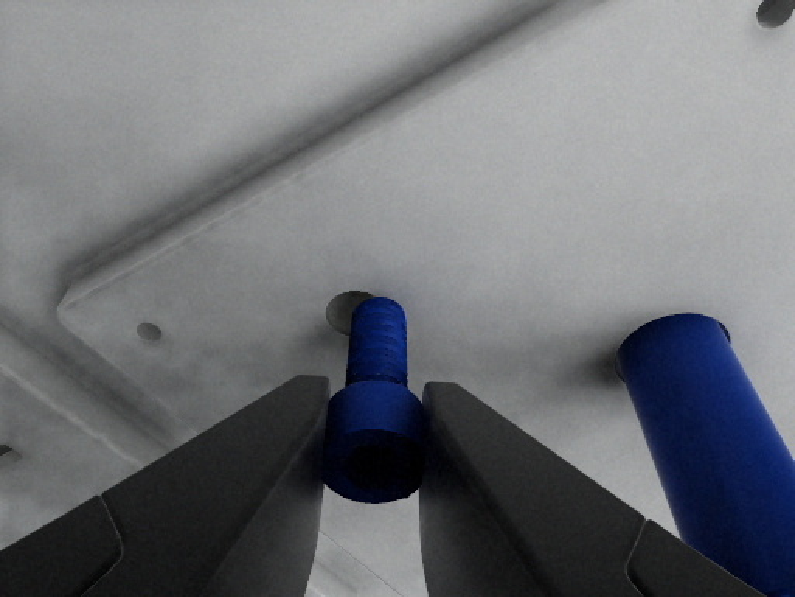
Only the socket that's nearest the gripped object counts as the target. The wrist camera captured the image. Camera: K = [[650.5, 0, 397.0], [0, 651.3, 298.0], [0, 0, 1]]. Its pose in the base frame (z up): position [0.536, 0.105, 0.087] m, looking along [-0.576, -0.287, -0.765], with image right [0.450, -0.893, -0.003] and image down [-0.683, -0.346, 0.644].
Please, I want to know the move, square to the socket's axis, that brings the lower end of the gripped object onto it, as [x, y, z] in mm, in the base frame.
[-1.5, 3.0, 0.0]
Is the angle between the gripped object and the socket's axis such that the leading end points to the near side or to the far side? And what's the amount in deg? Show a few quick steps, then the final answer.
Leading end at (378, 319)
20 mm back along its center line: (375, 416)
If it were straight, that would be at (374, 427)
The difference has a component of 10.5 px to the near side
At about 5.25 px/mm, that's 10.5 / 5.25 = 2.0 mm
Its rear end leans asin(2.0 / 20) = 6° that way, so its leading end points to the far side
Answer: 6° to the far side
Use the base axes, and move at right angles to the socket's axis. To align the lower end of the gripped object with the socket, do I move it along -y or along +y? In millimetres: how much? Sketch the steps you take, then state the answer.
Move right ≈ -3.4 mm, along [0.38, -0.92, 0.00]
Move to the far side ≈ 0.2 mm, along [-0.92, -0.38, 0.00]
y: -3.4 × -0.92 + 0.2 × -0.38 = 3.1 mm
Answer: 3.1 mm +y
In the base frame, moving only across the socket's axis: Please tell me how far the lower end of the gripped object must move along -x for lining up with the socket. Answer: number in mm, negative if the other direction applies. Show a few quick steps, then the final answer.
Move right ≈ -3.4 mm, along [0.38, -0.92, 0.00]
Move to the far side ≈ 0.2 mm, along [-0.92, -0.38, 0.00]
x: -3.4 × 0.38 + 0.2 × -0.92 = -1.5 mm
Answer: 1.5
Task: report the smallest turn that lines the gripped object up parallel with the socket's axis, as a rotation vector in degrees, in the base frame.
[2, -5, 0]
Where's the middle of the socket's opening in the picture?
(356, 315)
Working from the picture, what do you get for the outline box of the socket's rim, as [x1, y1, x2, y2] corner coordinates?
[326, 292, 386, 337]
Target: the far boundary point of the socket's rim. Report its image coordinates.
(355, 337)
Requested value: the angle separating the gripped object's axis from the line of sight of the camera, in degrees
36
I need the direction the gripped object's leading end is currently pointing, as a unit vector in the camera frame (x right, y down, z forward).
[0.00, -0.56, 0.83]
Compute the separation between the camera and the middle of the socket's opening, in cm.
9.6 cm
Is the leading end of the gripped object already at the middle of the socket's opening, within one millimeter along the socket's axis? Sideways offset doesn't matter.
yes
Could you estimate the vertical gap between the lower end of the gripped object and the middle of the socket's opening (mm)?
0.8
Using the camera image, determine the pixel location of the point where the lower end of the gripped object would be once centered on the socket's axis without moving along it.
(356, 318)
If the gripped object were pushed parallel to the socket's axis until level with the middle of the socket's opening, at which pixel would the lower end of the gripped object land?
(379, 315)
